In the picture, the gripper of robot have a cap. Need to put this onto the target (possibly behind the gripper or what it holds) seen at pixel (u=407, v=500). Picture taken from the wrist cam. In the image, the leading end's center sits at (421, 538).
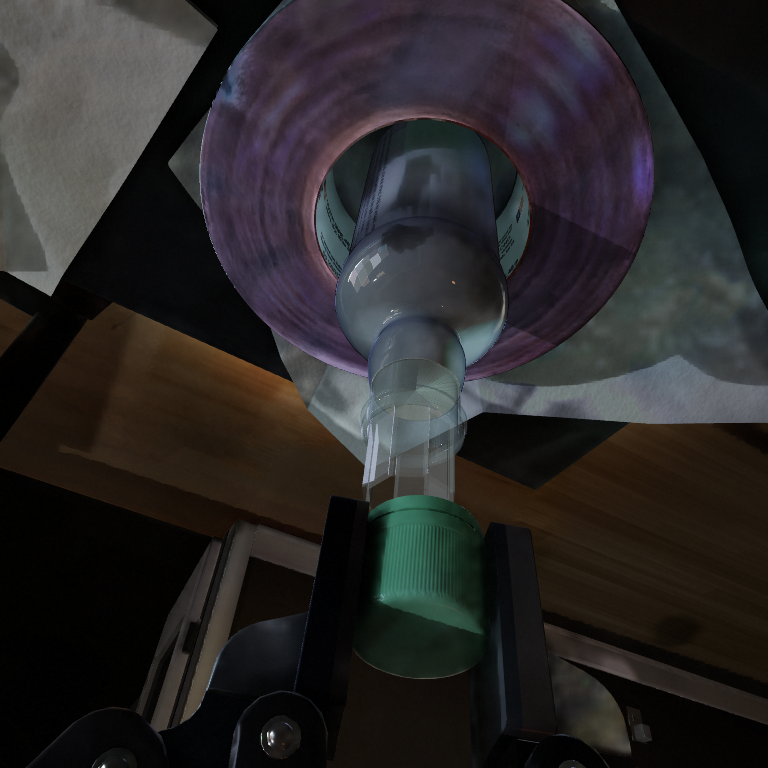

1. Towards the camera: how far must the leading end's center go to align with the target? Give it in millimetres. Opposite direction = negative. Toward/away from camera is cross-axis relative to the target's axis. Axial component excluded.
0.3
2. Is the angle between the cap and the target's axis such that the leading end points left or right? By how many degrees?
0°
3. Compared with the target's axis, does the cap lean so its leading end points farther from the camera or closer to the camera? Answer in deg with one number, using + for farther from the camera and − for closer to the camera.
9
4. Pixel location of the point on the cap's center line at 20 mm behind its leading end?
(417, 628)
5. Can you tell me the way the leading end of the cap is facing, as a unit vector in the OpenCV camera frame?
[0.08, -0.57, 0.82]
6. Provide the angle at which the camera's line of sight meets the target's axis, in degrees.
55°
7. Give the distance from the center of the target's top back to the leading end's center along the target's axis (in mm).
8.6 mm
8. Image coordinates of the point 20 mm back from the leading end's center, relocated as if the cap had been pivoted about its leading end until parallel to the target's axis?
(416, 638)
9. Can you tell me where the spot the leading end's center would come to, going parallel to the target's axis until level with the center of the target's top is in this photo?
(422, 502)
